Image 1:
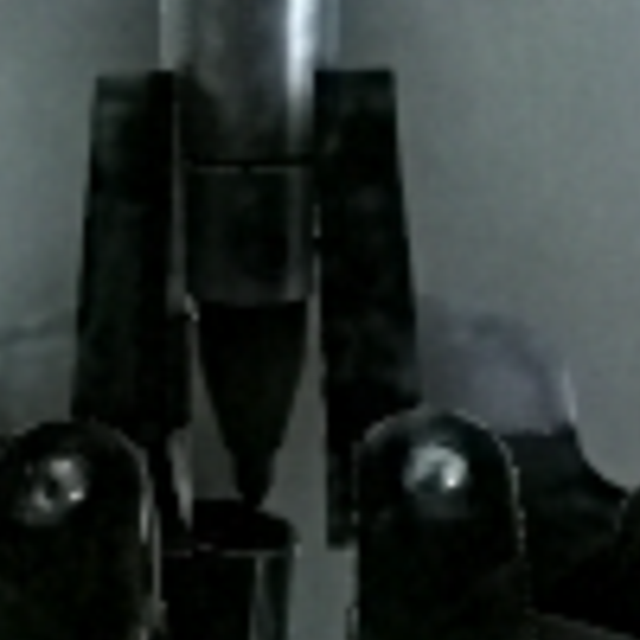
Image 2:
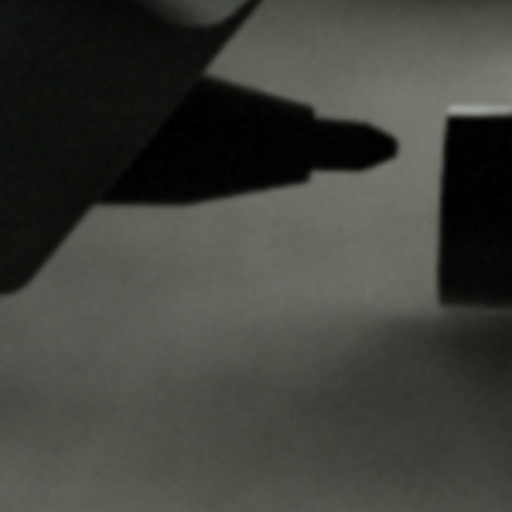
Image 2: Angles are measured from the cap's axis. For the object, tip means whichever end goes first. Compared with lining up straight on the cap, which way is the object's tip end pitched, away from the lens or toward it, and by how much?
Away from the lens, 13°
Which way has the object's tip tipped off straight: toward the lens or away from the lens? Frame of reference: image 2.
Away from the lens, by 13°.
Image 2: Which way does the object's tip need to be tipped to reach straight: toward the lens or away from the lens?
Toward the lens, by 13°.
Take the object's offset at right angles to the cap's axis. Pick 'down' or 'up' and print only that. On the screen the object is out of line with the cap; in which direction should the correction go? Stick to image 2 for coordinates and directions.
down
